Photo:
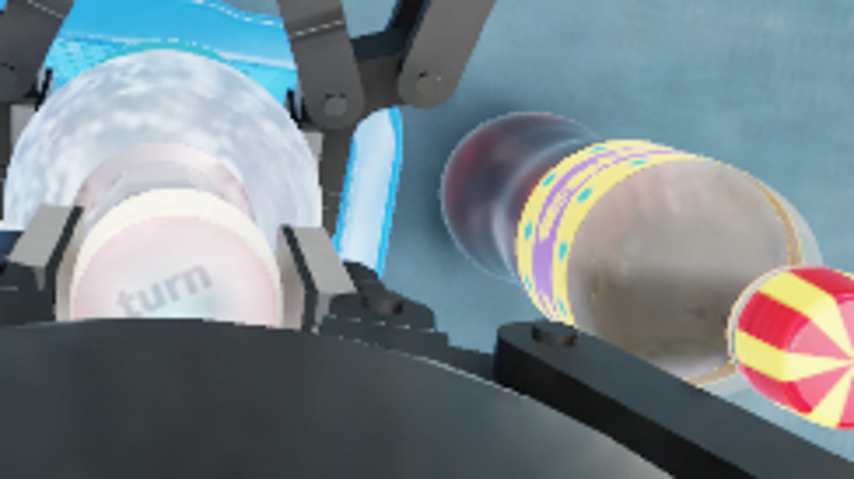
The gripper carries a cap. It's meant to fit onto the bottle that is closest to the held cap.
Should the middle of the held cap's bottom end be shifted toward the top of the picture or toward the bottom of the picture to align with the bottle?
up
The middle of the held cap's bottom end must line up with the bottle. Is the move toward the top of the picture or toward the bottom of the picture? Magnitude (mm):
4.0 mm up
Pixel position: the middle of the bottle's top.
(160, 257)
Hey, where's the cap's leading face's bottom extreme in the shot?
(174, 391)
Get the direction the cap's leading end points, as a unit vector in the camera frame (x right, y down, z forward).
[0.05, -0.11, 0.99]
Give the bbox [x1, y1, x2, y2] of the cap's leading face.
[73, 188, 279, 390]
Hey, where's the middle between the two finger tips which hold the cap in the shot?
(175, 290)
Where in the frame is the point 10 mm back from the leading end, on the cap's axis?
(175, 305)
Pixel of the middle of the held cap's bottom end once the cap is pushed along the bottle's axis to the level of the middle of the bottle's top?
(175, 282)
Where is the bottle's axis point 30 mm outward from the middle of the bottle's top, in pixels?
(160, 305)
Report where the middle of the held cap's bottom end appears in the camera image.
(175, 290)
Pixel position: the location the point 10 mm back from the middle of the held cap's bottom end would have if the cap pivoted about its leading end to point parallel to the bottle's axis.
(176, 307)
